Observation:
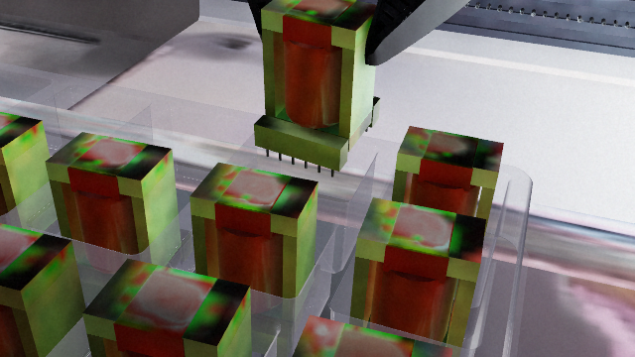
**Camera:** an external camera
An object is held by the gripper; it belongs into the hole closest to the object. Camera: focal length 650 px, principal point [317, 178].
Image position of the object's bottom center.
[318, 143]

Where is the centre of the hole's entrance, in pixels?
[312, 162]

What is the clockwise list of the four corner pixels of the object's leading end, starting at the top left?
[305, 113], [368, 130], [333, 177], [266, 156]

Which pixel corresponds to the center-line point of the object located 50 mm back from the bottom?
[321, 13]

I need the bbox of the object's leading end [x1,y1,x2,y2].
[266, 113, 368, 177]

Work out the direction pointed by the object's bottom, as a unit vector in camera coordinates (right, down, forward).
[-0.02, 0.78, 0.63]

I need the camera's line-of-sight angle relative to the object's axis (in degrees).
54°

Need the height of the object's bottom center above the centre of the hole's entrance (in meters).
0.0056 m

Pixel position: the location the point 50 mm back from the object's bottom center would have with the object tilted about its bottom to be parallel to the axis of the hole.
[324, 7]

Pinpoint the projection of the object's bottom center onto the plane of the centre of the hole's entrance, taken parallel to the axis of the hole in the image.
[318, 156]

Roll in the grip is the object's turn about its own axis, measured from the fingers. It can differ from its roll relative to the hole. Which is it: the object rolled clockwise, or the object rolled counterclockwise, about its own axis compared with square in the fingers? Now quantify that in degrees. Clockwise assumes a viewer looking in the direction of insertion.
Clockwise, 7°

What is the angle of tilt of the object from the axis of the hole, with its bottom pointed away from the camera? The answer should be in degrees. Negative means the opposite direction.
+6

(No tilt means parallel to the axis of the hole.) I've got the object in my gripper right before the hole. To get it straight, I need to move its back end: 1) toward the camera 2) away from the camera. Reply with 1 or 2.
2

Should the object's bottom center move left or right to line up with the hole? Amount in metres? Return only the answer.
Left, 0.0020 m

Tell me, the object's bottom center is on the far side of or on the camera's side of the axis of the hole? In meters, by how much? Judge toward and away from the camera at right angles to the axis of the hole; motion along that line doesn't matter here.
Far side, 0.0041 m

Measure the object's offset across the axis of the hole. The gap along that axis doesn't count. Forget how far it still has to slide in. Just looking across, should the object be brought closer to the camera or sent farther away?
closer

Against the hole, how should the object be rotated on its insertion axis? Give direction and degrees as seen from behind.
Anticlockwise 6°

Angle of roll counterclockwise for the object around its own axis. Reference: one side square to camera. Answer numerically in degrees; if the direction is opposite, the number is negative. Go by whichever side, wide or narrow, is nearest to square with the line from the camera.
-25
